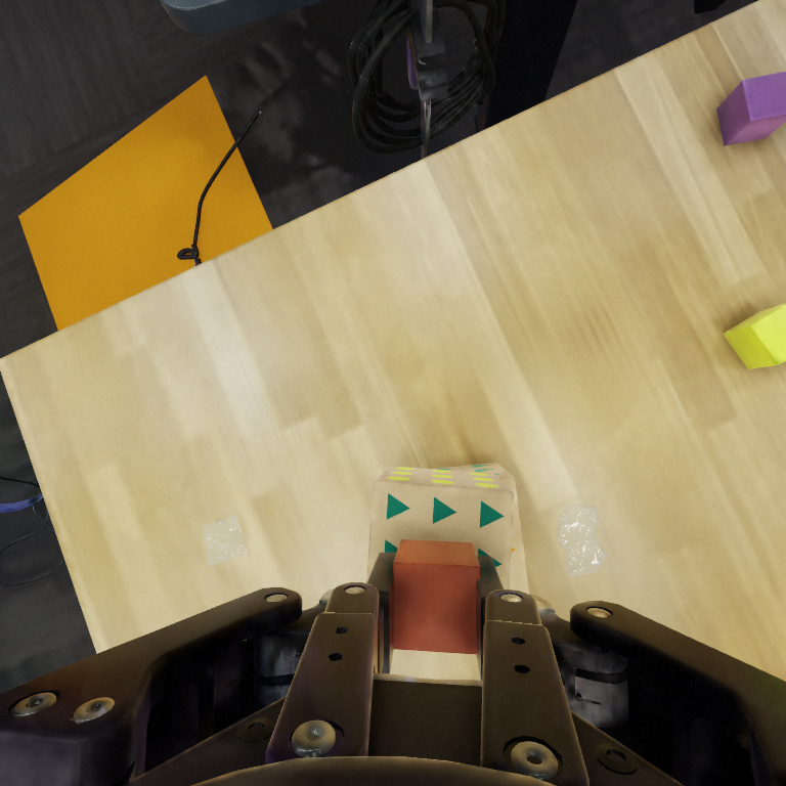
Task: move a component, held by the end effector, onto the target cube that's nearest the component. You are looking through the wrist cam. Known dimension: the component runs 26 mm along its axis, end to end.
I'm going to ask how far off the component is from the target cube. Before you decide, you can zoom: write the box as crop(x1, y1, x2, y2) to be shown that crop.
crop(280, 410, 610, 740)
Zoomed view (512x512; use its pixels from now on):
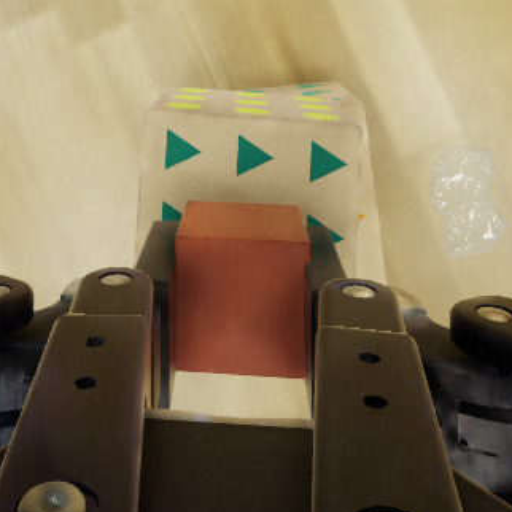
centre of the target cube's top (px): (245, 229)
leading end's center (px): (241, 258)
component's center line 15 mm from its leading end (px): (241, 285)
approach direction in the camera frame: [0.10, 0.05, 0.99]
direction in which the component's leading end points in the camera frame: [0.10, 0.05, 0.99]
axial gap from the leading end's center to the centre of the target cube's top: 12.7 mm
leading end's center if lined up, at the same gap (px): (245, 247)
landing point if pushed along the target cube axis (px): (242, 239)
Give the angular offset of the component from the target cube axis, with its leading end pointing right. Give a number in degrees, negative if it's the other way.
-1
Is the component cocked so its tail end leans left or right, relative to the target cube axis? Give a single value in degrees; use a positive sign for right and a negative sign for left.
+1
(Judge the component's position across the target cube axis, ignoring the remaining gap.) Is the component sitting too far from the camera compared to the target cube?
Yes
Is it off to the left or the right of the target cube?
left
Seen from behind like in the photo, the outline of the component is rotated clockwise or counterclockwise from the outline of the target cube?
counterclockwise
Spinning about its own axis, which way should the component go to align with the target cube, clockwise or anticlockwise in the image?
It should go clockwise.
